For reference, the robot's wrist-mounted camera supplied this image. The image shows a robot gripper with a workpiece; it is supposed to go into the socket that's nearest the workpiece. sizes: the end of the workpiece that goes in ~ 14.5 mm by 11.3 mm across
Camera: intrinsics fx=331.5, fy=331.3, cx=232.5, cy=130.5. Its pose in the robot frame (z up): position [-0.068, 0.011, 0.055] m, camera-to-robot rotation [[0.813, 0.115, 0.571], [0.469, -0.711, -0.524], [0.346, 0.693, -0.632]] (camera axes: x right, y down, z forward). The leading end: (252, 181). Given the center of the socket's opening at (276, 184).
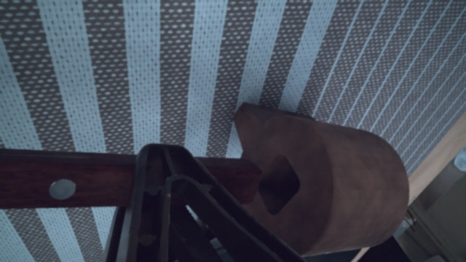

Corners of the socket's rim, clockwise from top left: (281, 149), (303, 185), (271, 219), (254, 183)
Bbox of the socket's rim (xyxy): [254, 149, 303, 219]
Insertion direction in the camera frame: [0.81, 0.11, 0.57]
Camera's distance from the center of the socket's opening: 12.6 cm
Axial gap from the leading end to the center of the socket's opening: 9.3 mm
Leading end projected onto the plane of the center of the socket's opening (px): (271, 182)
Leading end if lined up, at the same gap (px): (257, 183)
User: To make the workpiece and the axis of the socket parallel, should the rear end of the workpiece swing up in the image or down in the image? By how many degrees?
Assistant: 1° up
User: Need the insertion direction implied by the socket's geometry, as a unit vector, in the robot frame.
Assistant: [1.00, 0.00, 0.00]
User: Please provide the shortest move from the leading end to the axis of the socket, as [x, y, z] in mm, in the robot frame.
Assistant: [0.0, 1.9, 2.6]
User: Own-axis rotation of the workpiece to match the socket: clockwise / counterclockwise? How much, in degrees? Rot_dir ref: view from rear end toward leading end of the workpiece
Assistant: 21° clockwise
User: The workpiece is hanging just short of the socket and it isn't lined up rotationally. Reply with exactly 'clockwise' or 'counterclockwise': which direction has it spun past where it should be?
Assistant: counterclockwise
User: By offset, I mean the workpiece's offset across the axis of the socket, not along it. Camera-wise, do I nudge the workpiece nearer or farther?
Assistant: nearer
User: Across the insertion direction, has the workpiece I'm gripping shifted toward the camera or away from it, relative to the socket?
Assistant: It has shifted away from the camera.
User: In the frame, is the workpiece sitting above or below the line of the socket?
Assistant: Above
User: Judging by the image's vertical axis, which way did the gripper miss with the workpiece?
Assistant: Up
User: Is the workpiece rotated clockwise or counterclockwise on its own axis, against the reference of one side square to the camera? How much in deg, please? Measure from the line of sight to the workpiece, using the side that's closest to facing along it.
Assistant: 29° clockwise
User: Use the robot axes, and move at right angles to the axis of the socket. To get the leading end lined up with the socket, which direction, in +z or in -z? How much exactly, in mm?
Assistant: 2.6 mm +z
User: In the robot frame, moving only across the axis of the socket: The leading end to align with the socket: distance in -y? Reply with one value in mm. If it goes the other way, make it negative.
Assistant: -1.9
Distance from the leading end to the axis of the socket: 3.3 mm
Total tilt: 1°
